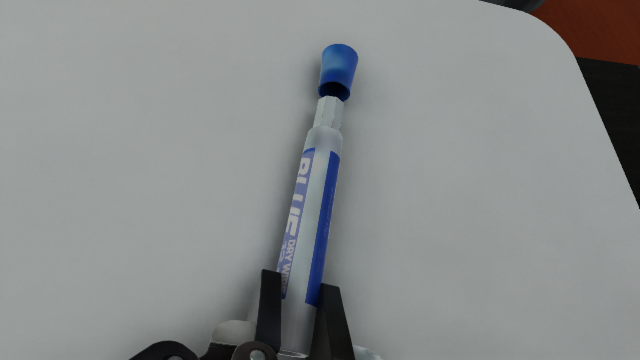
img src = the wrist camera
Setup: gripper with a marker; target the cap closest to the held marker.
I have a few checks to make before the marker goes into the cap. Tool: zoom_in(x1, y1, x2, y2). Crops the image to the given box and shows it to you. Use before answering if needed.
zoom_in(290, 70, 400, 180)
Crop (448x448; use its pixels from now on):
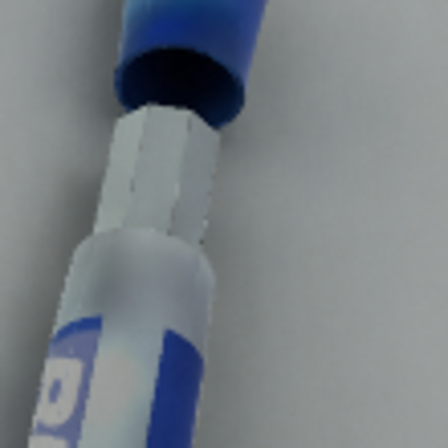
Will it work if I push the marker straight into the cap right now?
Yes. It's lined up and straight, so slide it straight in.
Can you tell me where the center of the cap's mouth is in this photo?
[179, 90]
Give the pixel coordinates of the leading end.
[167, 141]
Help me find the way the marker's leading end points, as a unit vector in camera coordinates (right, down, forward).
[0.16, -0.86, 0.49]
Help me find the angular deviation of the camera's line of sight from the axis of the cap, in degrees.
48 degrees
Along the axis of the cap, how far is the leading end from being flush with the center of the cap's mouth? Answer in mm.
7.9 mm
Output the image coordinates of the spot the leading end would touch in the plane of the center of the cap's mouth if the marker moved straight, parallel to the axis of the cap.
[176, 91]
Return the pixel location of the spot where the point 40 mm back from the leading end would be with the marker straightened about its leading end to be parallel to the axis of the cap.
[115, 434]
